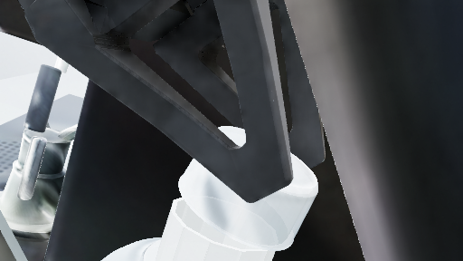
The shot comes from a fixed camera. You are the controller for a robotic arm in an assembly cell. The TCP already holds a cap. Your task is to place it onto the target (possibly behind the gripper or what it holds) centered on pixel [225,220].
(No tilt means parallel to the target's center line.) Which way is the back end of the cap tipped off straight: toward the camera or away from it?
The back end is tipped toward the camera.
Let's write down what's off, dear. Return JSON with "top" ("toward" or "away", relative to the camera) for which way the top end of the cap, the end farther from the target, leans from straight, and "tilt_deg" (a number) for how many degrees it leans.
{"top": "toward", "tilt_deg": 3}
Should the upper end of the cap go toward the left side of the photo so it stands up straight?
Yes
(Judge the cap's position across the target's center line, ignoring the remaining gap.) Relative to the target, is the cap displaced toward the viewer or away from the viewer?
Away from the viewer
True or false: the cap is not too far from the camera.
False
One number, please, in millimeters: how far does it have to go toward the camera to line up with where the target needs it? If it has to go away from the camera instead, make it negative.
+5 mm
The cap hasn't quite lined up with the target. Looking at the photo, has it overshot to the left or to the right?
It has overshot to the right.
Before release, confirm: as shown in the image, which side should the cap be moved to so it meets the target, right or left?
Left
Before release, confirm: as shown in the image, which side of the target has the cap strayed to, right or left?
Right
